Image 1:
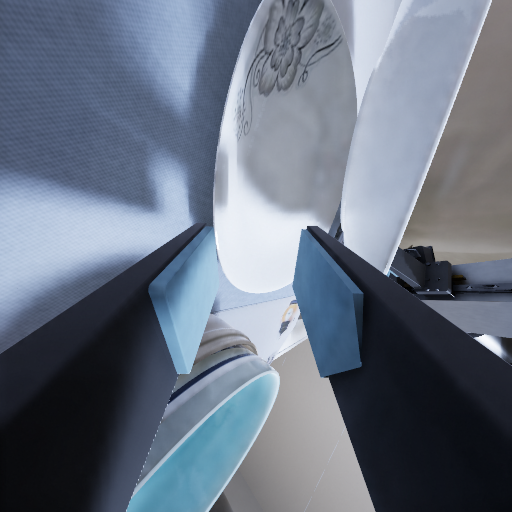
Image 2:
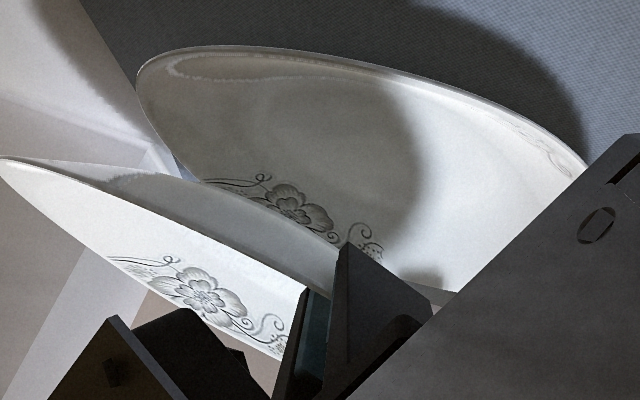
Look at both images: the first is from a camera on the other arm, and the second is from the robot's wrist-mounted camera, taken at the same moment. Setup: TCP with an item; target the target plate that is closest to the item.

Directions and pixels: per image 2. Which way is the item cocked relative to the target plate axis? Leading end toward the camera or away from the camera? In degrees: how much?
Away, 1 degree
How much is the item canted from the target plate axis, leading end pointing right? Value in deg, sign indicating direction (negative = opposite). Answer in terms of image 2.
6
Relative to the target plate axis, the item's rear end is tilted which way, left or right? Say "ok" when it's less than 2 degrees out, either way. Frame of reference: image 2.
Left
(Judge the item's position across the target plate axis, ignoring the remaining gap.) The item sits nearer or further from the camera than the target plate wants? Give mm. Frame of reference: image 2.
Further, 6.3 mm.
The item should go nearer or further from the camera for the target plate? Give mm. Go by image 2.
Nearer, 6.3 mm.
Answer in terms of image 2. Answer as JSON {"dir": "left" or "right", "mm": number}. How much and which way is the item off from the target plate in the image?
{"dir": "left", "mm": 29.1}
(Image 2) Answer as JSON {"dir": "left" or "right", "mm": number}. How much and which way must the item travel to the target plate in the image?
{"dir": "right", "mm": 29.1}
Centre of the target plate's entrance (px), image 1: (308, 193)
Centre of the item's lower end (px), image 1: (363, 162)
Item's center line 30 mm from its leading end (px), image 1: (413, 159)
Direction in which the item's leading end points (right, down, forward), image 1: [-0.78, -0.26, 0.57]
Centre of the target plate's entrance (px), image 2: (361, 203)
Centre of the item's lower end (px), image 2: (273, 253)
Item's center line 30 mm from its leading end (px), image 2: (240, 312)
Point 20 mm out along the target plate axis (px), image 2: (347, 241)
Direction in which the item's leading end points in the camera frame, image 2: [0.45, -0.82, 0.36]
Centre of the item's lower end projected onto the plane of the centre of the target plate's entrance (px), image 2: (302, 185)
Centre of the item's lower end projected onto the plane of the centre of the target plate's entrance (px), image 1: (320, 162)
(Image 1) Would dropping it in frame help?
Yes
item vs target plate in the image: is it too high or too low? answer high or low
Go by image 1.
high
